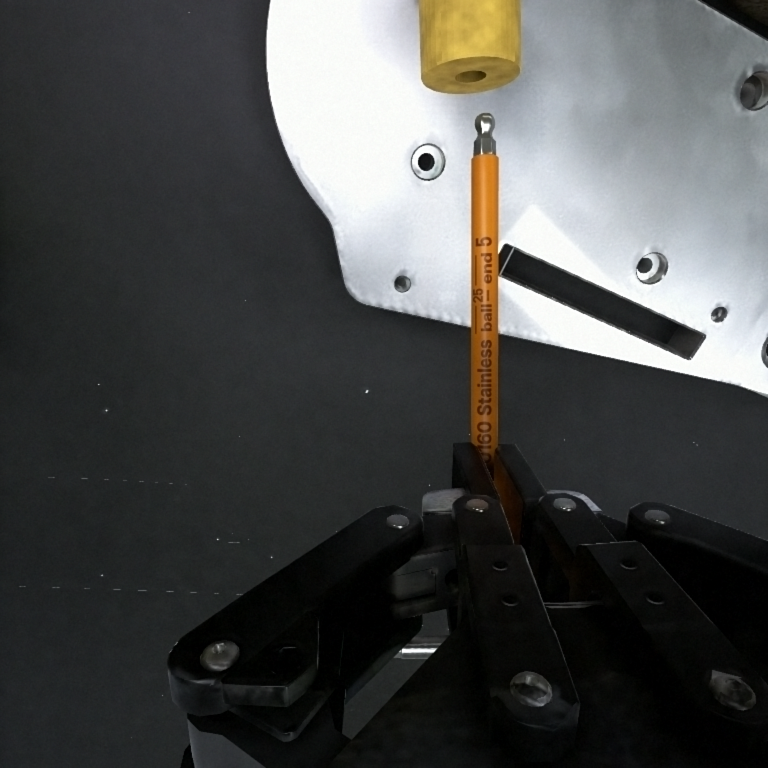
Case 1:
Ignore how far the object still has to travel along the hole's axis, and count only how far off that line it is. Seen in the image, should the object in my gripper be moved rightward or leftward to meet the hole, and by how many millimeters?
Leftward, 4 mm
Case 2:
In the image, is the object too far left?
No
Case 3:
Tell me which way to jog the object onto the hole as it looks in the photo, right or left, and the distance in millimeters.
Left, 4 millimeters
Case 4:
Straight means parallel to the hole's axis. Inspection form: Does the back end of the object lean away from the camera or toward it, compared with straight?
The back end leans 3° toward the camera.
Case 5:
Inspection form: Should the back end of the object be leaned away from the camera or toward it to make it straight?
The back end should be leaned 3° away from the camera.
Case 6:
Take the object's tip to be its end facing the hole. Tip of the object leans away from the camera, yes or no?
Yes
